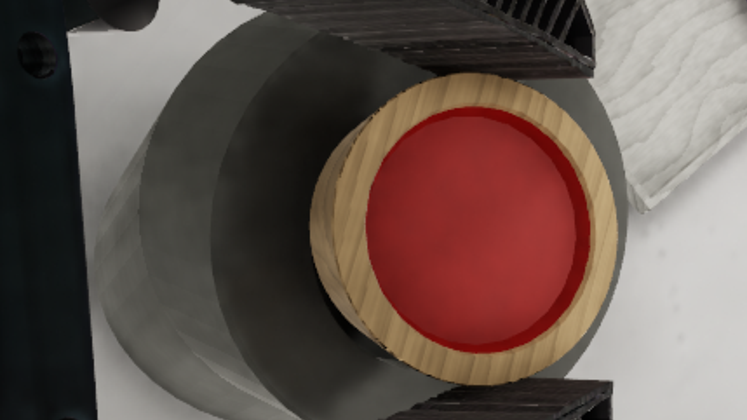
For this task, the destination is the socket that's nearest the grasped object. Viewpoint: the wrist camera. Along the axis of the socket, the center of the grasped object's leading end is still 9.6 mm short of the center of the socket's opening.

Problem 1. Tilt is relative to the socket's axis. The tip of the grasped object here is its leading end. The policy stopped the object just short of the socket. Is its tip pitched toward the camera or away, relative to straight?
Its tip is pitched away from the camera.
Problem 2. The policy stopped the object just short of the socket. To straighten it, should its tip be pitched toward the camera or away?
Its tip should be pitched toward the camera.
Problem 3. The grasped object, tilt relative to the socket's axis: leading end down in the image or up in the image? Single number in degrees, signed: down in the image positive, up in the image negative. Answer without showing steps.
8
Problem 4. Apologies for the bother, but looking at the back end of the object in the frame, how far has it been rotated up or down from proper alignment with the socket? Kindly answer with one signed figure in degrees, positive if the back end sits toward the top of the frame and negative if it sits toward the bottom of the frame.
+8°
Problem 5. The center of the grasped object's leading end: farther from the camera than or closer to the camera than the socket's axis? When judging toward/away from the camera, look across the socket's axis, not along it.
Closer
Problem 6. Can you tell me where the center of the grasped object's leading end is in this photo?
[438, 231]
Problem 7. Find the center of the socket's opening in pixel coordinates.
[454, 232]
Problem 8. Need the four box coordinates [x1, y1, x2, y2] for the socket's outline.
[311, 87, 571, 371]
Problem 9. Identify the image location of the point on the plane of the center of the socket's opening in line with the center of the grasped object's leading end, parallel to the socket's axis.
[408, 223]
